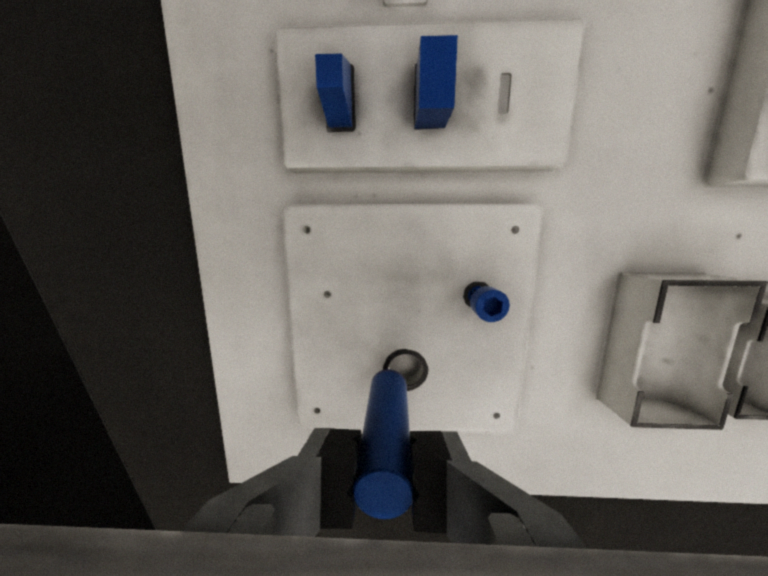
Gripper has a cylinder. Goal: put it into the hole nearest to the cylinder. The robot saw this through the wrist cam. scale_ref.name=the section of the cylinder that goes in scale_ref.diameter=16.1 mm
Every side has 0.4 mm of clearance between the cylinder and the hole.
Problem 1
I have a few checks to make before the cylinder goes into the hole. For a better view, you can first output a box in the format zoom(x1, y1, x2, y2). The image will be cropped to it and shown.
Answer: zoom(270, 330, 470, 530)
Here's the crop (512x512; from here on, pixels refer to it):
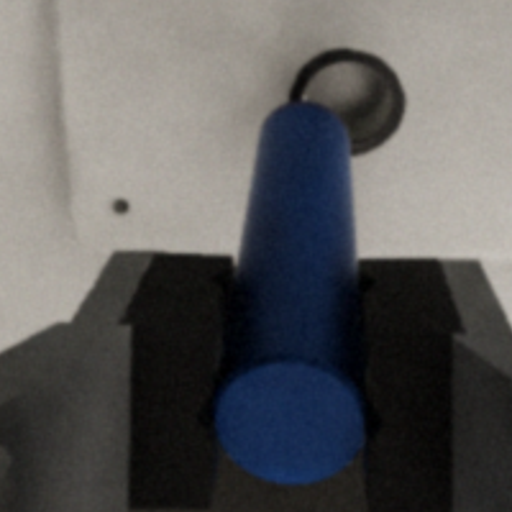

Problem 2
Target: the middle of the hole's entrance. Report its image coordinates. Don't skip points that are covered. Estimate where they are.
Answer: (347, 103)

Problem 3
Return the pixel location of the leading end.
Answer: (304, 140)

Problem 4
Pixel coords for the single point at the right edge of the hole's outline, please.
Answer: (393, 103)

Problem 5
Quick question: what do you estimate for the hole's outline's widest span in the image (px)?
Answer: 90

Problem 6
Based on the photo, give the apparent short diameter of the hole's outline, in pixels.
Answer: 82

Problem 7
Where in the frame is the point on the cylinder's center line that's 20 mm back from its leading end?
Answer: (300, 218)

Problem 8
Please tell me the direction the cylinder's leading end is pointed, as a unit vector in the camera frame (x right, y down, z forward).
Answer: [0.05, -0.19, 0.98]

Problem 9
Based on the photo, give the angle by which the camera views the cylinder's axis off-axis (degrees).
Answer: 32

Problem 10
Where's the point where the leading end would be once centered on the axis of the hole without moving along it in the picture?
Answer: (349, 132)

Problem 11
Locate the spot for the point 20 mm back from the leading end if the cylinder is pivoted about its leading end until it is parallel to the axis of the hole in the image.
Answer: (300, 219)

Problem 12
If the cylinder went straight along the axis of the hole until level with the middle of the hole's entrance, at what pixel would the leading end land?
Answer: (305, 111)

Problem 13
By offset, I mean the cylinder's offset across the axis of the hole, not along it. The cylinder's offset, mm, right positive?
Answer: -8.0 mm

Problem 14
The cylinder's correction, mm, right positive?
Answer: 8.0 mm

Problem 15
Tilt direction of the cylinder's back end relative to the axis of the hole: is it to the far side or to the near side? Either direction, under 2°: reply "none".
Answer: none

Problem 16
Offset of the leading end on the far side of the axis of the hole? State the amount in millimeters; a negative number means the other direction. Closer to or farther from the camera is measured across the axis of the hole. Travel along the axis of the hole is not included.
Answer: +1.6

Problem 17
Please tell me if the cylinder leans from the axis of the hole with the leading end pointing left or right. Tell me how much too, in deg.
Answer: 0°
